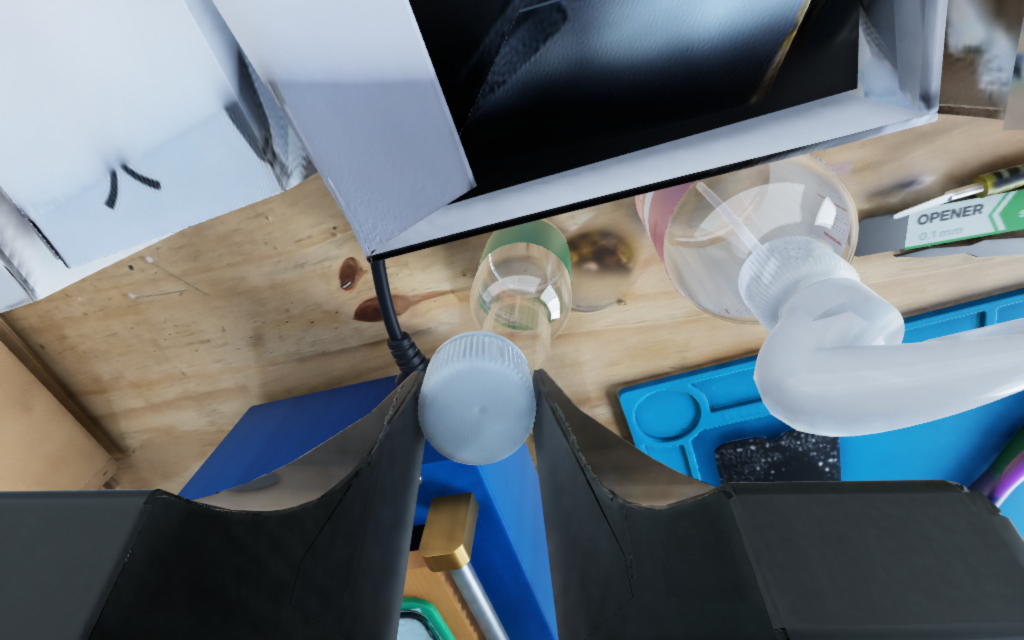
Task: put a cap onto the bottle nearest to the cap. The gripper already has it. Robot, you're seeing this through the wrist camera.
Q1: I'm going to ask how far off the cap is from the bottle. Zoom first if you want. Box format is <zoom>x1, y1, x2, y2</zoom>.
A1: <zoom>310, 230, 590, 510</zoom>
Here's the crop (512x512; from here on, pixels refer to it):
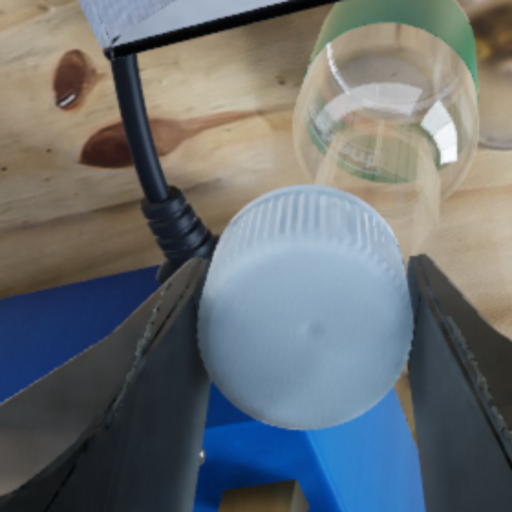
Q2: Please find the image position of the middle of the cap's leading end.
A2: (308, 275)
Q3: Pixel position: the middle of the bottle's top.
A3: (371, 223)
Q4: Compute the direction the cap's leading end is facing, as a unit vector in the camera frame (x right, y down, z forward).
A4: [-0.04, -0.27, 0.96]
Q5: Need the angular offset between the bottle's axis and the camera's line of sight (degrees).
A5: 33.1
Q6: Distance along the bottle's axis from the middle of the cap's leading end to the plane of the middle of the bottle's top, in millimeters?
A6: 30 mm
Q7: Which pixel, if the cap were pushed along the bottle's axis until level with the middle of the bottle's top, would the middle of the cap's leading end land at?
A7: (328, 183)
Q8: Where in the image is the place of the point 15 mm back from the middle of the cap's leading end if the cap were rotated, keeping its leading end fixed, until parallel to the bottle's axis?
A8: (295, 333)
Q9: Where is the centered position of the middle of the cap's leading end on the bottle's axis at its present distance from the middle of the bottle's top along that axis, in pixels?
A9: (358, 320)
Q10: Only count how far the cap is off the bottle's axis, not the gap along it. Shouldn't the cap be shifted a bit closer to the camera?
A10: No
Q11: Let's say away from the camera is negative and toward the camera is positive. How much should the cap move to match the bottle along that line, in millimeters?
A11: -8 mm
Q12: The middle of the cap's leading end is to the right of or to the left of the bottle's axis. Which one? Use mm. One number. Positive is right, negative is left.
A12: -10
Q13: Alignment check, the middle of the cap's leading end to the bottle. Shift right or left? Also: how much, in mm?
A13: 10 mm right
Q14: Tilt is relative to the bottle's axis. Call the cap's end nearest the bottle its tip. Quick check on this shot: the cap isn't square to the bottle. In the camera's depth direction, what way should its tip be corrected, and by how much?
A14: Toward the camera, 14.6°
